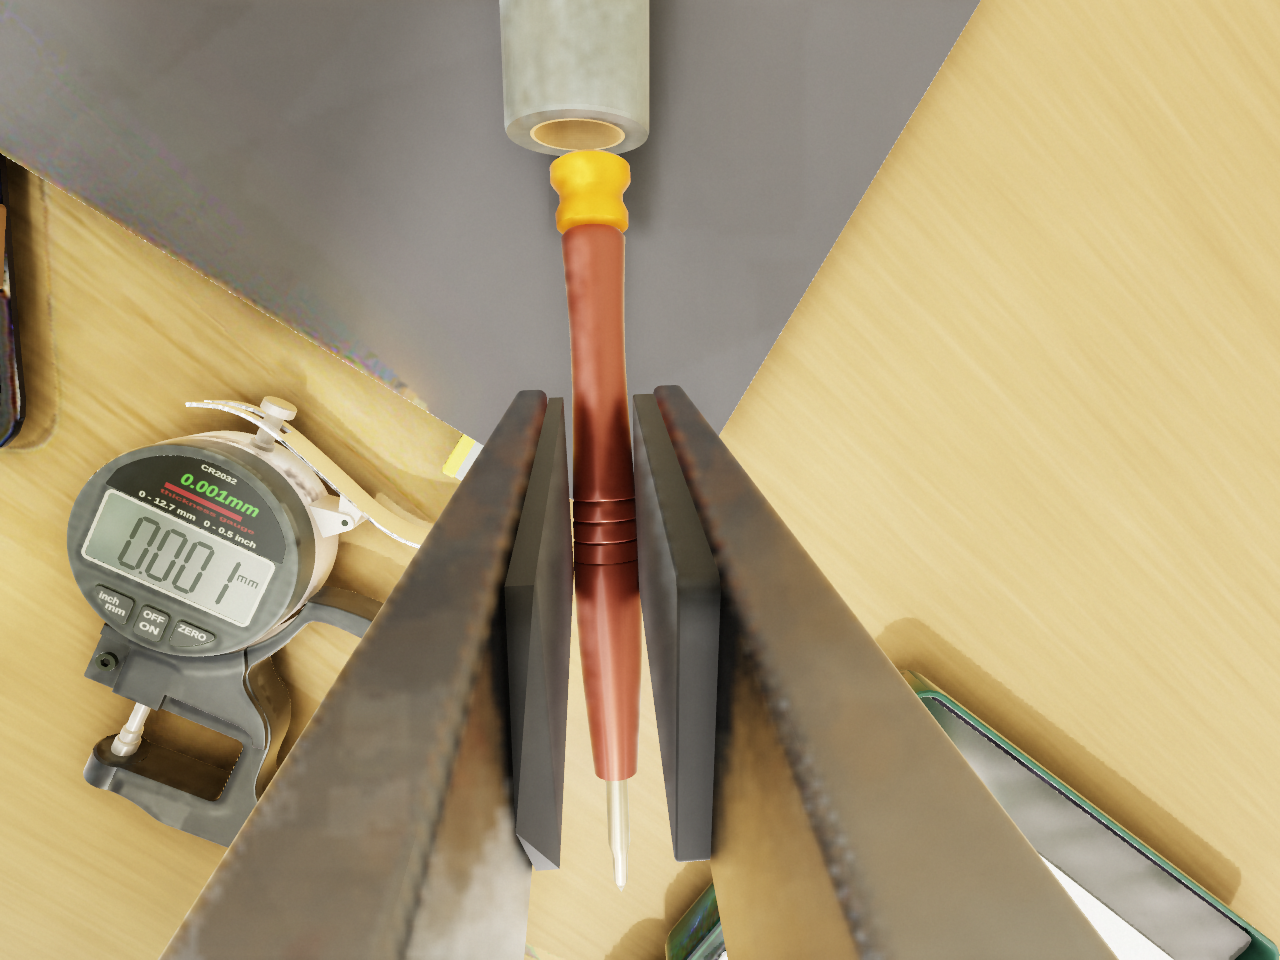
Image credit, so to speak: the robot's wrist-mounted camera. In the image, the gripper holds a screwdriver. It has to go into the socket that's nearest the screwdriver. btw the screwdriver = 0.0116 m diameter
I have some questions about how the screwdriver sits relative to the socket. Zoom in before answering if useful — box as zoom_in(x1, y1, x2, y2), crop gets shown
zoom_in(370, 0, 880, 510)
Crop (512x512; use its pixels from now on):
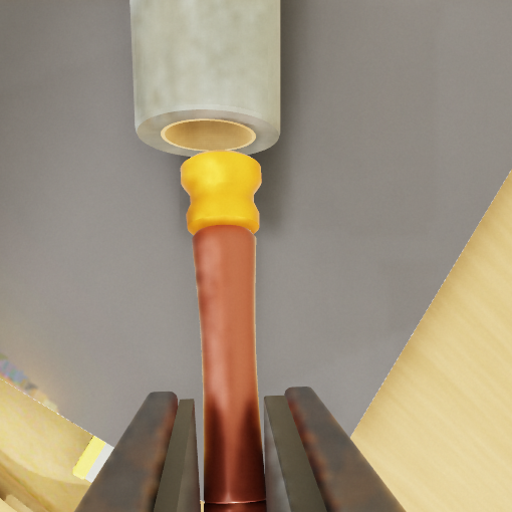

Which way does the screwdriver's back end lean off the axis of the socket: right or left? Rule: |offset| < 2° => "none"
none

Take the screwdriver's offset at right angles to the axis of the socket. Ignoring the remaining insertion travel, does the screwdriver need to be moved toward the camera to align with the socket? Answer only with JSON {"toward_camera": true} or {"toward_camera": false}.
{"toward_camera": false}

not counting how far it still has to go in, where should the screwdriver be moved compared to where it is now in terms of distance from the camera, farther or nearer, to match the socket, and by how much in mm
farther, 8.1 mm

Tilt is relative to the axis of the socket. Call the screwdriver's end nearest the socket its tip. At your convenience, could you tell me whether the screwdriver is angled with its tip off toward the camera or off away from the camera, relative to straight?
Away
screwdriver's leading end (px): (220,165)
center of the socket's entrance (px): (208,136)
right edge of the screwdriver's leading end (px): (260,165)
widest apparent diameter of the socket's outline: 87 px
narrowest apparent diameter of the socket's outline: 29 px
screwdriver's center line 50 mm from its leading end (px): (235,510)
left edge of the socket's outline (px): (164,135)
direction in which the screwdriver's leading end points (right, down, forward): [-0.04, -1.00, -0.06]
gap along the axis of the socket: 6.4 mm
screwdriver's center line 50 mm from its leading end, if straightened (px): (226,503)
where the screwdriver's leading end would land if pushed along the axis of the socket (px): (219,117)
